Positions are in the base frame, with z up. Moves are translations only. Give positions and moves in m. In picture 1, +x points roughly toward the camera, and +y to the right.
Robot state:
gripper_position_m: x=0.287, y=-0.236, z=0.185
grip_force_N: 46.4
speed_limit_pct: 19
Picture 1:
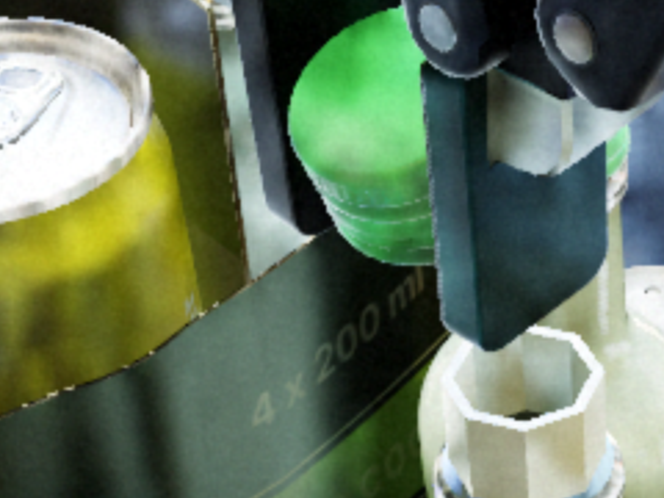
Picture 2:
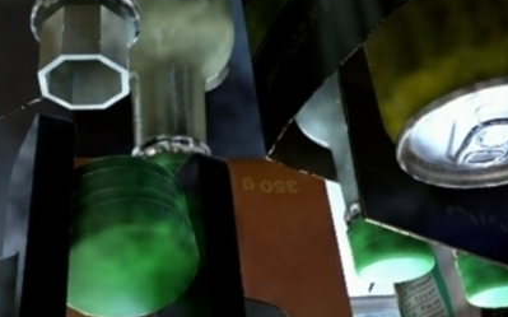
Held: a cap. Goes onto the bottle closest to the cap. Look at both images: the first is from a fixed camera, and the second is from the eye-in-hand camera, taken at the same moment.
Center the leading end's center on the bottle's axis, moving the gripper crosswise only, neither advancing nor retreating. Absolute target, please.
x=0.285, y=-0.228, z=0.185
